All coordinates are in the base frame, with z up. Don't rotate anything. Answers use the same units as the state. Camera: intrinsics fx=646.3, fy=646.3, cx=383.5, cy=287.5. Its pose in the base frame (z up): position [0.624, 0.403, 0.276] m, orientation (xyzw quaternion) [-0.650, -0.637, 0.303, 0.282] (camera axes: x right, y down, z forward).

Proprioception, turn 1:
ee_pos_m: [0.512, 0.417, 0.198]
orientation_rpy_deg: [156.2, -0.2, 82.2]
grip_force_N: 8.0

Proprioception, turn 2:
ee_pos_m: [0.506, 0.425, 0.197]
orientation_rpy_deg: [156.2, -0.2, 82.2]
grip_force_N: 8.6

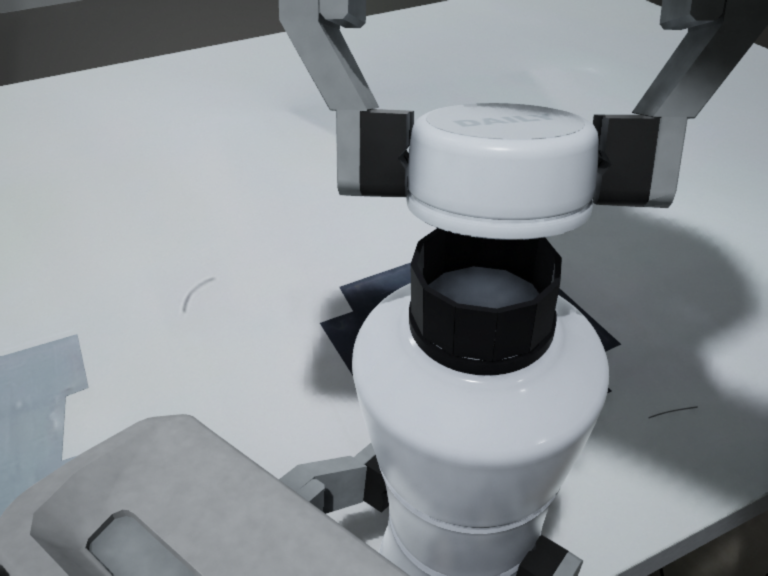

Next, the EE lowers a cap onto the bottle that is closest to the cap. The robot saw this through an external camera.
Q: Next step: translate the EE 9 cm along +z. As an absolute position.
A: [0.506, 0.425, 0.287]
